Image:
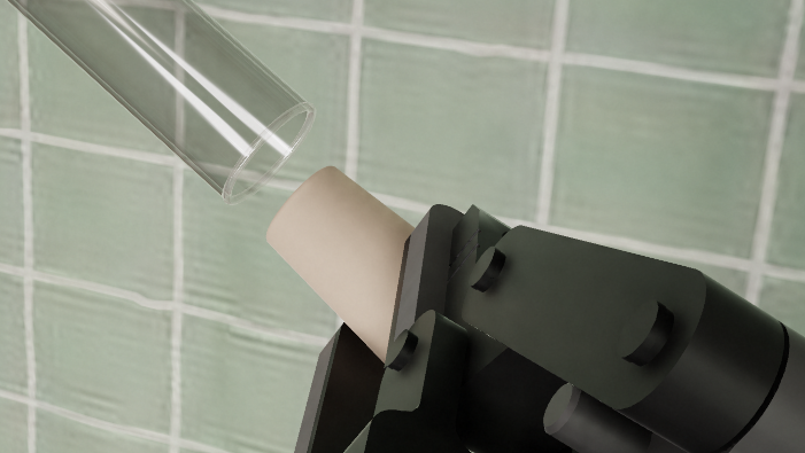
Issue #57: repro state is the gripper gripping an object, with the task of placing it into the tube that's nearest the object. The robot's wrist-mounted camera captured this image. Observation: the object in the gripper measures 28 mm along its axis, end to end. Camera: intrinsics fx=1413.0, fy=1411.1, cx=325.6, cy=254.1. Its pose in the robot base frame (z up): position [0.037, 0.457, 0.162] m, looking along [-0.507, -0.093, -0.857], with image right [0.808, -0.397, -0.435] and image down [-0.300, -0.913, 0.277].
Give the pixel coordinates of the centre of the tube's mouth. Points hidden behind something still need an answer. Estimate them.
(272, 156)

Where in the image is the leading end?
(298, 202)

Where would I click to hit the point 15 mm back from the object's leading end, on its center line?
(371, 267)

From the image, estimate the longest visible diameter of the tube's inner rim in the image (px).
114 px

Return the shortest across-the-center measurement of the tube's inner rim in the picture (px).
28 px

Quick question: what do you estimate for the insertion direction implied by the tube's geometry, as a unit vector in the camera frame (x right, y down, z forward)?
[-0.73, -0.66, 0.17]

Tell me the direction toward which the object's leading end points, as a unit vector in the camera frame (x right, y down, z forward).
[-0.73, -0.66, 0.19]

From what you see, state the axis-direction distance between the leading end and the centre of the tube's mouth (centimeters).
0.68 cm

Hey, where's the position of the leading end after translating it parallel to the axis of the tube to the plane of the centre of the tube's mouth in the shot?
(266, 173)

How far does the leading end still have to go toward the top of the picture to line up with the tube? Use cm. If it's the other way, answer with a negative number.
0.25

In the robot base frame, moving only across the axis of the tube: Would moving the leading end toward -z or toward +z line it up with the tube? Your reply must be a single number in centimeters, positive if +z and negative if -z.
0.22

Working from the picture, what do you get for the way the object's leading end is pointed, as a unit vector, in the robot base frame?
[-0.49, 0.87, -0.02]

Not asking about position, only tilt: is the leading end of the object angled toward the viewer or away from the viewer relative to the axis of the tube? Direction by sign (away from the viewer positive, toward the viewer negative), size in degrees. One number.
0.8

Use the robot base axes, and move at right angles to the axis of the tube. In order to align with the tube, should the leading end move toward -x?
no

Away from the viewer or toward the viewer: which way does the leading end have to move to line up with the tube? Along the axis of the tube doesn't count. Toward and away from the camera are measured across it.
toward

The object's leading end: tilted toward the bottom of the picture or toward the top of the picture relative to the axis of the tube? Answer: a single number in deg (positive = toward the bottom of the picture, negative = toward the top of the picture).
0.2

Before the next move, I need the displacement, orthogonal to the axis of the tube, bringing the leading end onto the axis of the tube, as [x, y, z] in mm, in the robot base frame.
[3.6, 2.0, 2.2]
